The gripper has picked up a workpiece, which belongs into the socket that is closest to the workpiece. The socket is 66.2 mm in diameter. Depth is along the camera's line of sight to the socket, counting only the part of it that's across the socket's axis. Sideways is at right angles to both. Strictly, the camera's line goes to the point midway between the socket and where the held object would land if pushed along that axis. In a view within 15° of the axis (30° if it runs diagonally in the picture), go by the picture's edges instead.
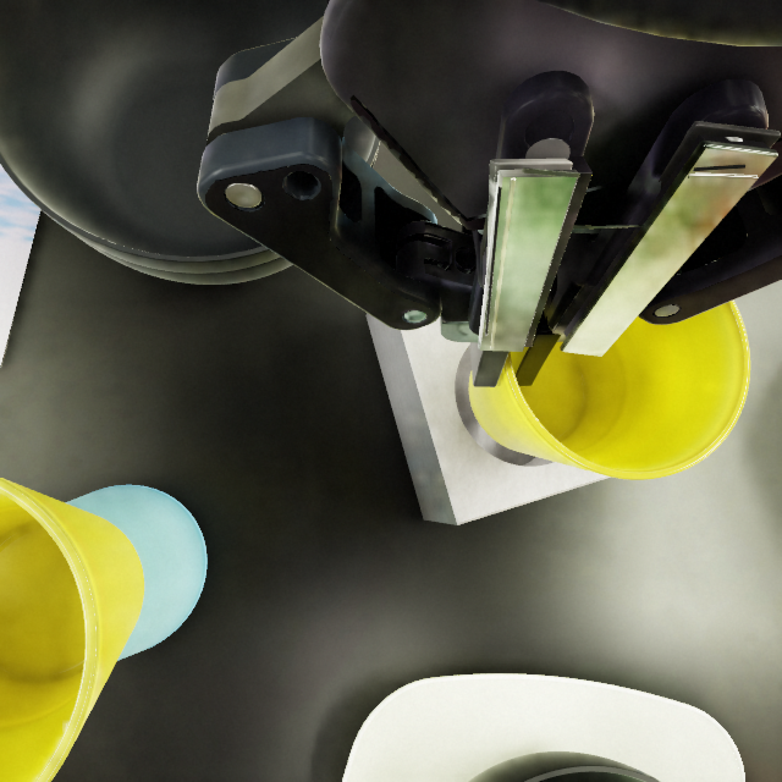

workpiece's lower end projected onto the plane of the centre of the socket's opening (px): (526, 392)
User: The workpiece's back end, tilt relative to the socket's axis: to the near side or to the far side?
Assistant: near side
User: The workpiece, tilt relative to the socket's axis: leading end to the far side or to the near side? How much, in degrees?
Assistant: far side, 3.3°
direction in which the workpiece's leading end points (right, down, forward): [-0.12, 0.17, 0.98]
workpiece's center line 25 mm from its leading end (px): (550, 381)
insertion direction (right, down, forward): [-0.17, 0.19, 0.97]
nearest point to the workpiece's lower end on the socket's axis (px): (528, 391)
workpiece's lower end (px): (528, 391)
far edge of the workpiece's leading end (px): (579, 367)
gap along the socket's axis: 2.0 mm
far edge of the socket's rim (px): (586, 364)
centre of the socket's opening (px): (526, 392)
